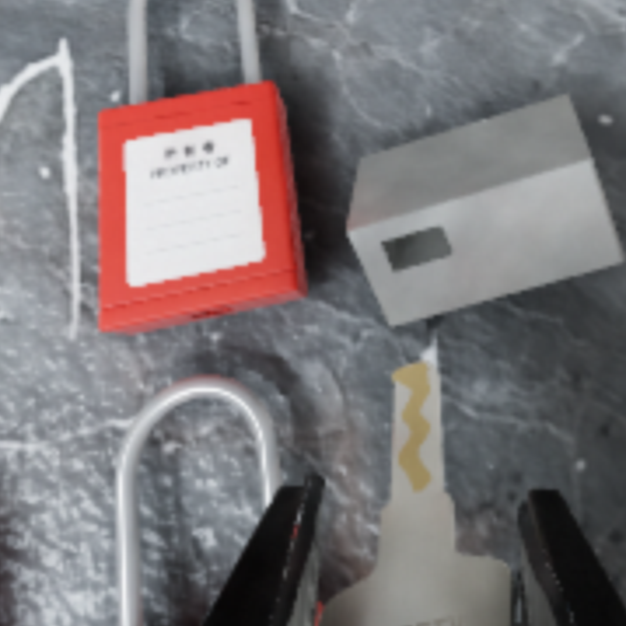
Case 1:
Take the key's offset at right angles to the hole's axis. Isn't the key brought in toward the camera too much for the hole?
No
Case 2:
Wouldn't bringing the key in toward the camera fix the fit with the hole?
Yes
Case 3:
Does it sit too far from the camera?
Yes.
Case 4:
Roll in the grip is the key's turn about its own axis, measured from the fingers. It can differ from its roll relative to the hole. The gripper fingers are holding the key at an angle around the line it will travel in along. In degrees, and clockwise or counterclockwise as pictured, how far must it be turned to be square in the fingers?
18.0 degrees, clockwise
